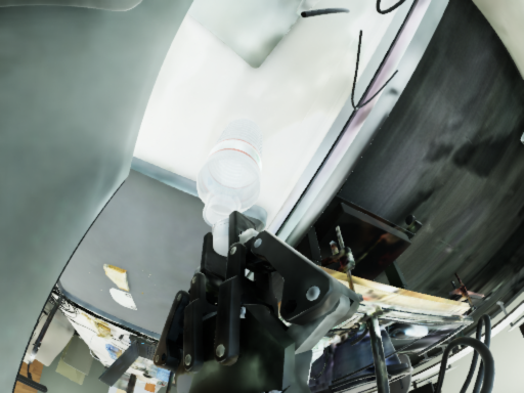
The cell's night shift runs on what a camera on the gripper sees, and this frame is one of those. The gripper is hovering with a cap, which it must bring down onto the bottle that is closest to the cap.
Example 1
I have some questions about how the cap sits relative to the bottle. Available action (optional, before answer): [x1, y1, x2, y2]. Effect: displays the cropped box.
[170, 160, 280, 270]
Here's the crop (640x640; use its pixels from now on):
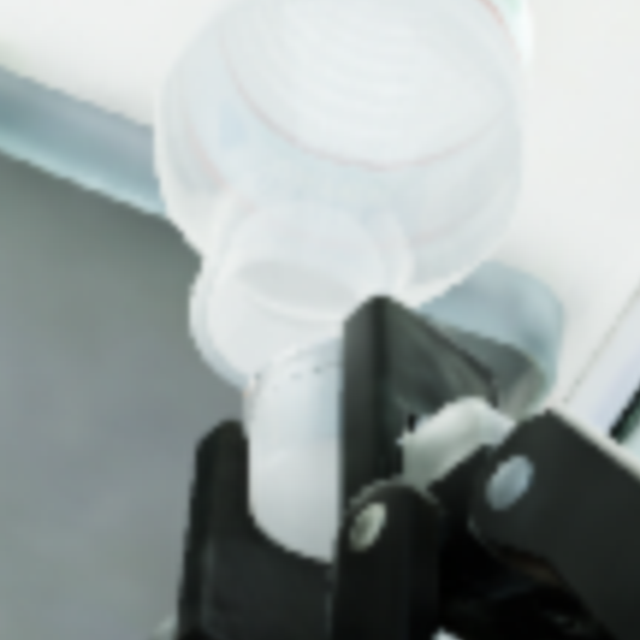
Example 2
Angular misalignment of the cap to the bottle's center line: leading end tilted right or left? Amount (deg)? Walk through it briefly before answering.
Leading end at (344, 410)
10 mm back along its center line: (348, 465)
If it were straight, that would be at (334, 462)
The difference has a component of 14.2 px right
At about 7.82 px/mm, that's 14.2 / 7.82 = 1.8 mm
Its rear end leans asin(1.8 / 10) = 10° that way, so its leading end points left
Answer: left, 10 deg
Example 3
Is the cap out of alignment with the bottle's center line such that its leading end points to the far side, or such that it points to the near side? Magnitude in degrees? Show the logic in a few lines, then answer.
If it were straight, the cap would be seen about 43° from end-on
It's seen about 45° from end-on
Its rear end leans 45 - 43 = 2° to the far side, so its leading end points to the near side
Answer: near side, 2 deg
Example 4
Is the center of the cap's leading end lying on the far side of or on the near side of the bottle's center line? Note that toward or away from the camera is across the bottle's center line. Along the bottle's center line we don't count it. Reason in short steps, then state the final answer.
Leading end at (344, 410), bottle at (288, 327)
Gap along the axis ≈ 3.8 mm
Pushed straight on, it lands at (348, 391)
Its miss has a component of 47.7 px to the far side
Scale that way ≈ 5.66 px/mm
Offset = 47.7 / 5.66 = 8.4 mm
Answer: far side
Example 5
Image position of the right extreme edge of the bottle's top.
(370, 347)
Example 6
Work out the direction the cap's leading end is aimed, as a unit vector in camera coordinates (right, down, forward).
[-0.15, -0.60, 0.79]
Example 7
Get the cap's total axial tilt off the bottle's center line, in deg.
11 deg
